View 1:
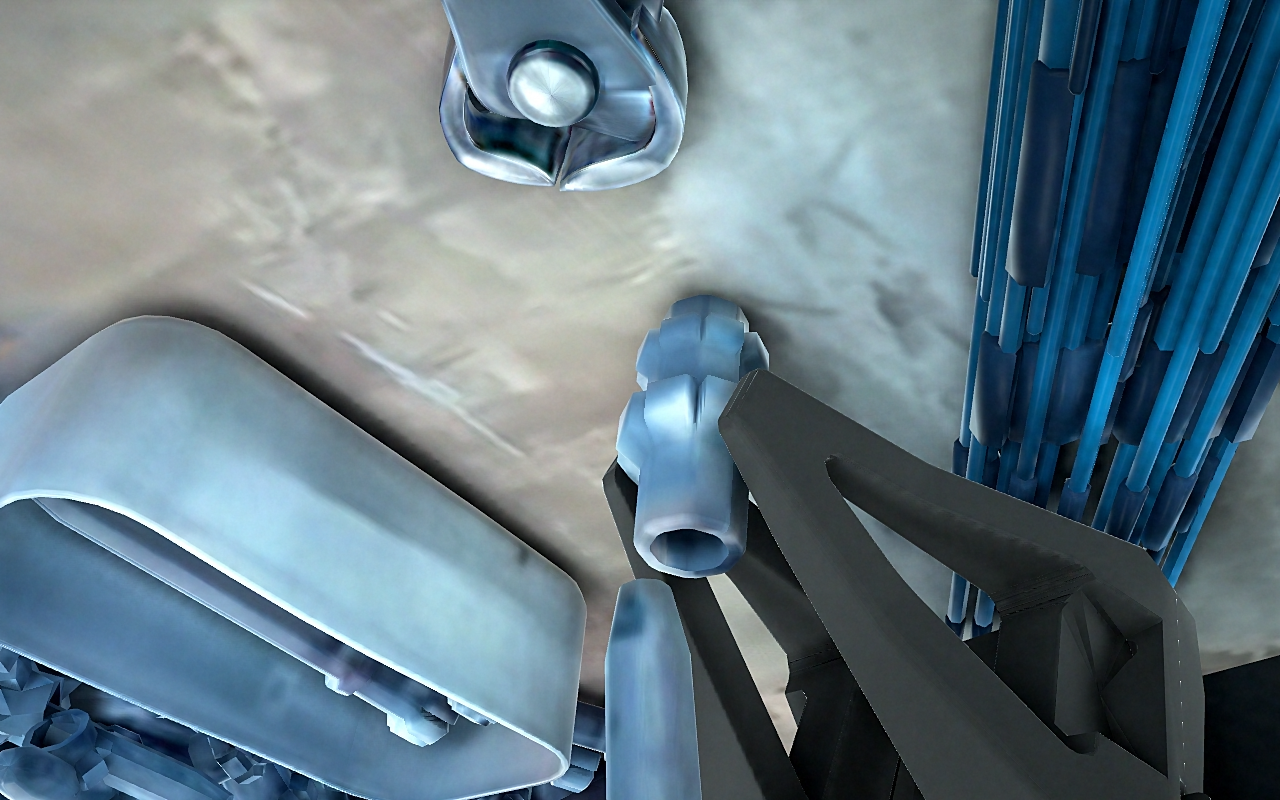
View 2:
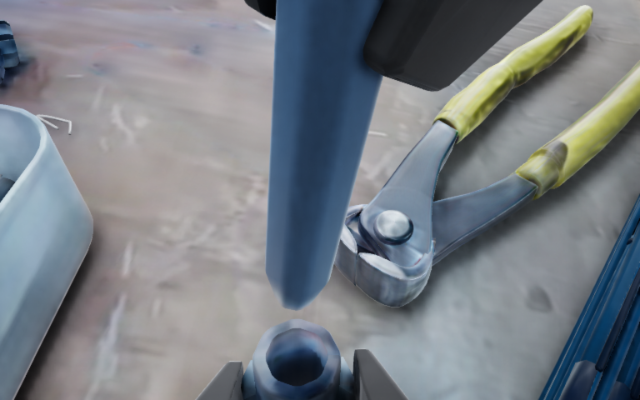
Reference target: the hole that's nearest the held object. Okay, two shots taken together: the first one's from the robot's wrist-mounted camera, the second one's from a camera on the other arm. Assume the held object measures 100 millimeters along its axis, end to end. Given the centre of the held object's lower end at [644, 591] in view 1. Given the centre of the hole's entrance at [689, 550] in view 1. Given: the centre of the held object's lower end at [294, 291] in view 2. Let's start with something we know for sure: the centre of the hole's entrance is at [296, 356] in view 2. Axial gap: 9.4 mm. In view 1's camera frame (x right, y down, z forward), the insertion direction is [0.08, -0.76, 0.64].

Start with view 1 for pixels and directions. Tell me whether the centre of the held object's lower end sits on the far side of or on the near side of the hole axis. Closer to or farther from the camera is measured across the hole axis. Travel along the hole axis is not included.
Near side

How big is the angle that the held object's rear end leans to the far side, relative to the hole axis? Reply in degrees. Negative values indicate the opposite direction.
0.2

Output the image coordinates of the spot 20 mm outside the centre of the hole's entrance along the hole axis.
[680, 689]

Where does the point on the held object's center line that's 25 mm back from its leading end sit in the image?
[653, 791]

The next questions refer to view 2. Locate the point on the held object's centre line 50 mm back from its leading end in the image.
[331, 51]

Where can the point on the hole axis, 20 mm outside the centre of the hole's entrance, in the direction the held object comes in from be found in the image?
[295, 294]

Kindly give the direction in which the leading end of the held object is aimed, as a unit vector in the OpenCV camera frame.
[-0.10, 0.58, 0.81]

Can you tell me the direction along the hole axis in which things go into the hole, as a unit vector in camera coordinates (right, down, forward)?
[-0.02, 0.66, 0.75]

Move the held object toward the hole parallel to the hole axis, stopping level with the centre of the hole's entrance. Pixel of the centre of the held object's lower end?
[295, 319]

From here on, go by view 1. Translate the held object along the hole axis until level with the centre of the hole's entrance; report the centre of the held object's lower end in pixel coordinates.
[650, 529]

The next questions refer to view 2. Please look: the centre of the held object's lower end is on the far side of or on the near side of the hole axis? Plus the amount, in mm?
Far side, 7.0 mm

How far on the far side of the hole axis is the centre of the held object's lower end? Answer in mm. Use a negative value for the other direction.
7.0

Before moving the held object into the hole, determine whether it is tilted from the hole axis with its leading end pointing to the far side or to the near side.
Far side

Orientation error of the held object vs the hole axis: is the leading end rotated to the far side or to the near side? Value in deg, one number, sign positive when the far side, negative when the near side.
5.4
